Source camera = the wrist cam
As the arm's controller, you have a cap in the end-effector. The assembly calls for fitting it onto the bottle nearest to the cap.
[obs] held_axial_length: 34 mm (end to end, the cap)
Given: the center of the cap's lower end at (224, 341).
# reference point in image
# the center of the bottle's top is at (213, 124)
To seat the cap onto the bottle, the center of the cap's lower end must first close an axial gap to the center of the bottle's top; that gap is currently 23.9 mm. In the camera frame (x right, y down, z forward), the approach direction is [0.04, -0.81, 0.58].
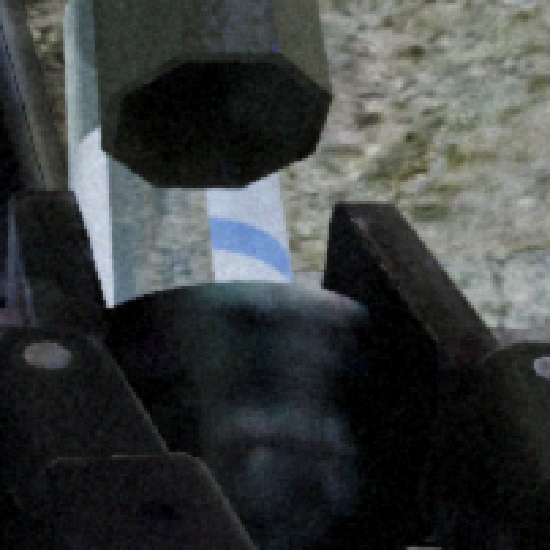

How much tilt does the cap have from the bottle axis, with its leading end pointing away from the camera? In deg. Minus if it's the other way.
-8

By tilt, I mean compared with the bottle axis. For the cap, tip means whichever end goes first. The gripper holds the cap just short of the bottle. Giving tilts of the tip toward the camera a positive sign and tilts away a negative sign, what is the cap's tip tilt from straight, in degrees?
+8°

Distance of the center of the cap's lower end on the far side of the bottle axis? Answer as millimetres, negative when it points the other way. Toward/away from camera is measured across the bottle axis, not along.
6.0
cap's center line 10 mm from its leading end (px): (232, 433)
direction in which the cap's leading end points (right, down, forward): [0.02, -0.89, 0.46]
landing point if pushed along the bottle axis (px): (204, 158)
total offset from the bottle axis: 6.2 mm
